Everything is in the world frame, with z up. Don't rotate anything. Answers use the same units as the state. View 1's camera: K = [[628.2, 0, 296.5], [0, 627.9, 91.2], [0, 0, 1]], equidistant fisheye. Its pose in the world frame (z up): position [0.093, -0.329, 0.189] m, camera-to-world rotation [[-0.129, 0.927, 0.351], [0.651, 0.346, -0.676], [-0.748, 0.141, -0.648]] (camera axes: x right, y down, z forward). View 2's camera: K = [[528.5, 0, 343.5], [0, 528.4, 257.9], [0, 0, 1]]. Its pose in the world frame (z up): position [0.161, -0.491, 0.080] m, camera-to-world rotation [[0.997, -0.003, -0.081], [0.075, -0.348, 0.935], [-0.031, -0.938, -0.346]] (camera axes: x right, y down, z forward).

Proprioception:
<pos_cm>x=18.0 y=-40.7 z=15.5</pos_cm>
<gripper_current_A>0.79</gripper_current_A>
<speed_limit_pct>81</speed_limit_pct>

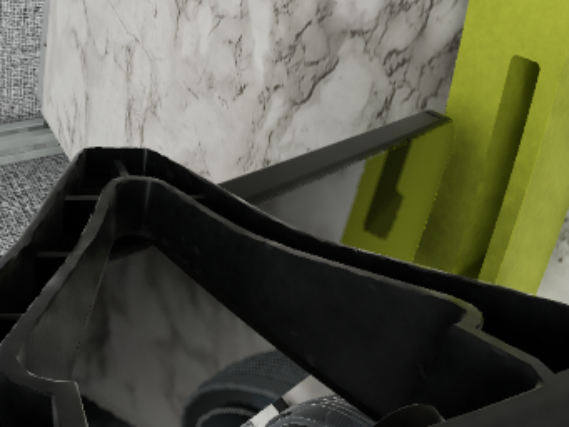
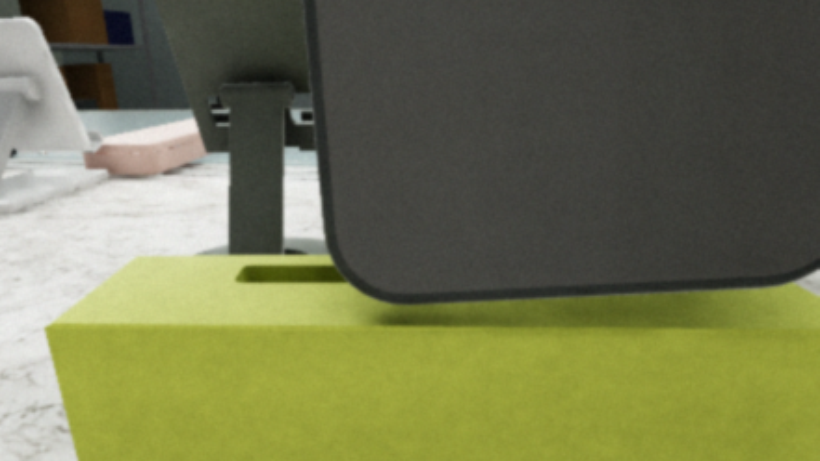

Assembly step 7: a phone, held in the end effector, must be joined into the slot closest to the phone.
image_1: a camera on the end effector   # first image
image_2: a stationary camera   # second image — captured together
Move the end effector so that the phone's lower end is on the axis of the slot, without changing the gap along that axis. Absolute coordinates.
x=16.1 y=-38.8 z=15.5
